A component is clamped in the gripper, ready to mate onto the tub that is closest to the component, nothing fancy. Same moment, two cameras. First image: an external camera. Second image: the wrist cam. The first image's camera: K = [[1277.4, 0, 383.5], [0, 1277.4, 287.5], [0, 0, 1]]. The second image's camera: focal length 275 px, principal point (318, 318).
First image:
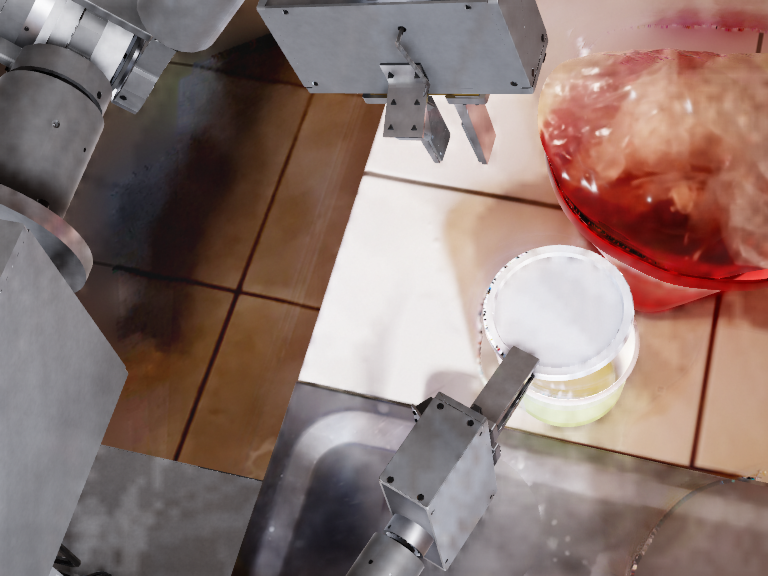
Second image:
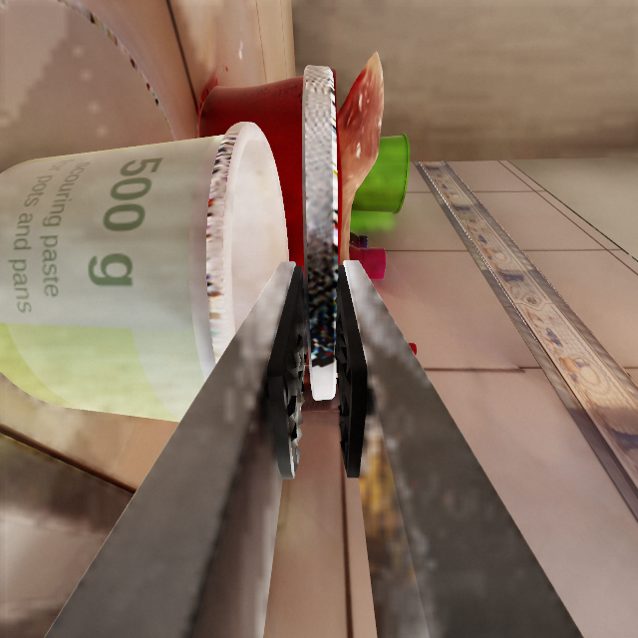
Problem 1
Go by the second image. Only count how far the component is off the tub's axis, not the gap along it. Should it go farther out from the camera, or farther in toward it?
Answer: Farther in toward the camera, 4.9 mm.

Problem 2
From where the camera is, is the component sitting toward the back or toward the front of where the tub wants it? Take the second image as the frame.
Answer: back

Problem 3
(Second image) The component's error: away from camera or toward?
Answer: Away from the camera.

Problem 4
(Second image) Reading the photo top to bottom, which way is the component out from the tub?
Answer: Toward the top

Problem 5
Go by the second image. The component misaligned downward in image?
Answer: No
